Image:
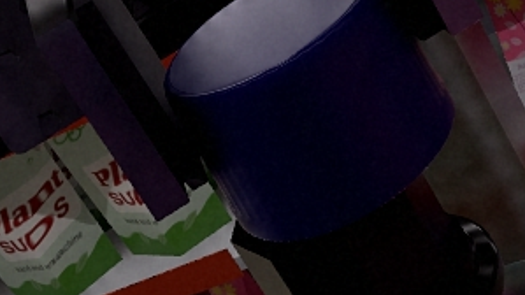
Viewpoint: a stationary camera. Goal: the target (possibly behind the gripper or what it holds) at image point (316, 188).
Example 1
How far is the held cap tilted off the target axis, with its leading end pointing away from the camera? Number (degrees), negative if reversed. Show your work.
If it were straight, the held cap would be seen about 62° from end-on
It's seen about 62° from end-on
Its top leans 62 - 62 = 0°
Final answer: 0
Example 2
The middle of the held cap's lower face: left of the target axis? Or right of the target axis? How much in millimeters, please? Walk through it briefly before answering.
Leading end at (344, 155), target at (316, 188)
Gap along the axis ≈ 1.9 mm
Pushed straight on, it lands at (351, 167)
Its miss has a component of 41.3 px right
Scale that way ≈ 8.64 px/mm
Offset = 41.3 / 8.64 = 4.8 mm
Final answer: right, 4.8 mm
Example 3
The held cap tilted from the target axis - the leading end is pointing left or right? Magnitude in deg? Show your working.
Leading end at (344, 155)
10 mm back along its center line: (303, 88)
If it were straight, that would be at (304, 88)
The difference has a component of 0.5 px left
At about 8.87 px/mm, that's 0.5 / 8.87 = 0.1 mm
Its top leans asin(0.1 / 10) = 1° that way, so its leading end points right
Final answer: right, 1°
